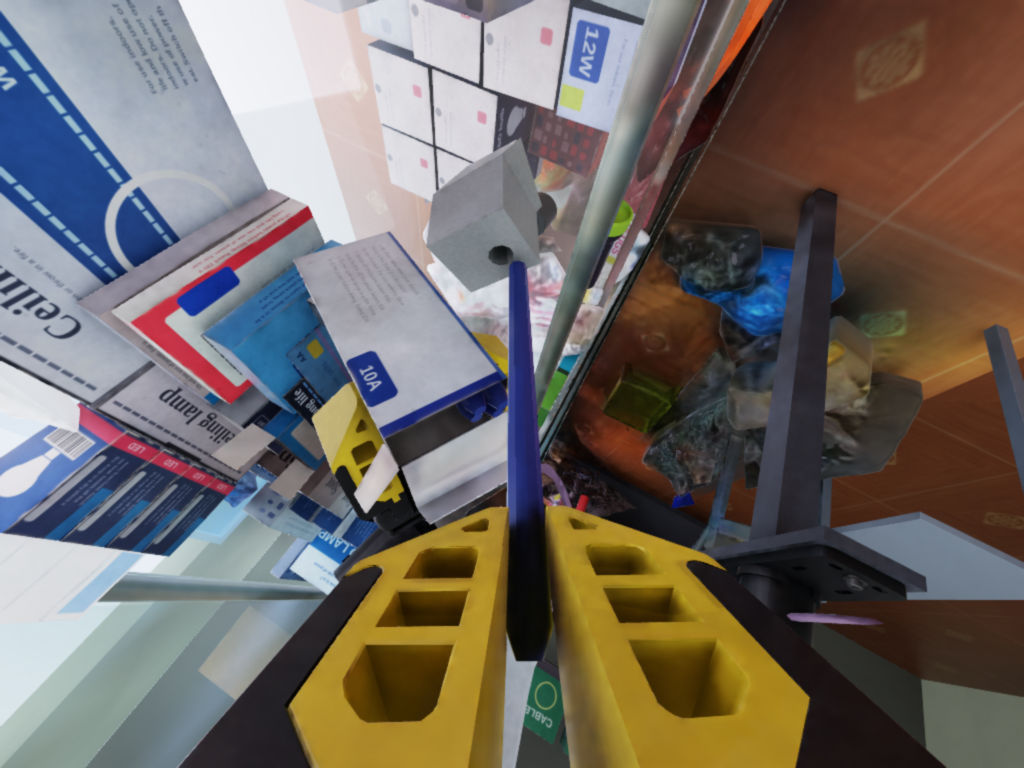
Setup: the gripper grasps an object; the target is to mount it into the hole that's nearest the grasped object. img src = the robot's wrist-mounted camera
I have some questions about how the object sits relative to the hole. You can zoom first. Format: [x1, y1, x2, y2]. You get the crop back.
[450, 210, 570, 330]
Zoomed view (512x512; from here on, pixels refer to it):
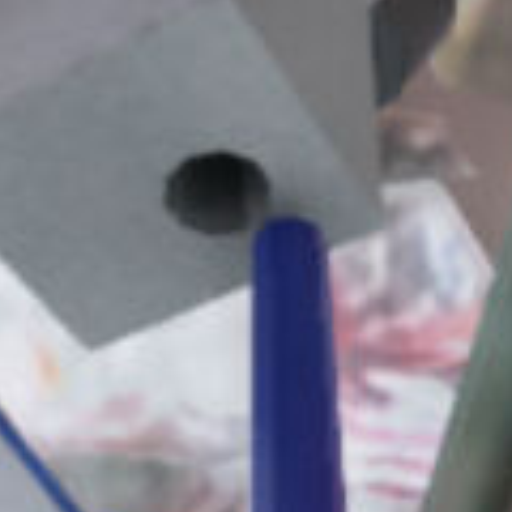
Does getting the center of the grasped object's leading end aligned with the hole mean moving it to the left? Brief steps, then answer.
Leading end at (289, 249), hole at (217, 195)
Gap along the axis ≈ 4.4 mm
Pushed straight in, it lands at (288, 218)
Its miss has a component of 70.0 px to the right
Scale that way ≈ 9.7 px/mm
Offset = 70.0 / 9.7 = 7.2 mm
Final answer: yes
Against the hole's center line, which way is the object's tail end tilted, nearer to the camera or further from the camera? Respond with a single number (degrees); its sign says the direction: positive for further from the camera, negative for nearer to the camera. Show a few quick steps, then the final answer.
If it were straight, the object would be seen about 45° from end-on
It's seen about 36° from end-on
Its tail end leans 45 - 36 = 9° nearer to the camera, so its leading end points further from the camera
Final answer: -9
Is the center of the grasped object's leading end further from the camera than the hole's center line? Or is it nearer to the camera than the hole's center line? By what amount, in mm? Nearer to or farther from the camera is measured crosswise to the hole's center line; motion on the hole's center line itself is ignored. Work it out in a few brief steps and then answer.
Leading end at (289, 249), hole at (217, 195)
Gap along the axis ≈ 4.4 mm
Pushed straight in, it lands at (288, 218)
Its miss has a component of 24.3 px further from the camera
Scale that way ≈ 7.49 px/mm
Offset = 24.3 / 7.49 = 3.2 mm
Final answer: further, 3.2 mm
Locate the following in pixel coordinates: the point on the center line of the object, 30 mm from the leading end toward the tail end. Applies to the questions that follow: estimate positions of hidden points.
(295, 451)
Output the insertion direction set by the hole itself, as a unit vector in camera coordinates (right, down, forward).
[-0.02, -0.88, 0.47]
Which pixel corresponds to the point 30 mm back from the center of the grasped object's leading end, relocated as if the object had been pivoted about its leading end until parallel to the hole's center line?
(297, 485)
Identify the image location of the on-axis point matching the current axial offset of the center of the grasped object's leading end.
(218, 226)
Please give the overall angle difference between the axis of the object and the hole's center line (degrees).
9°
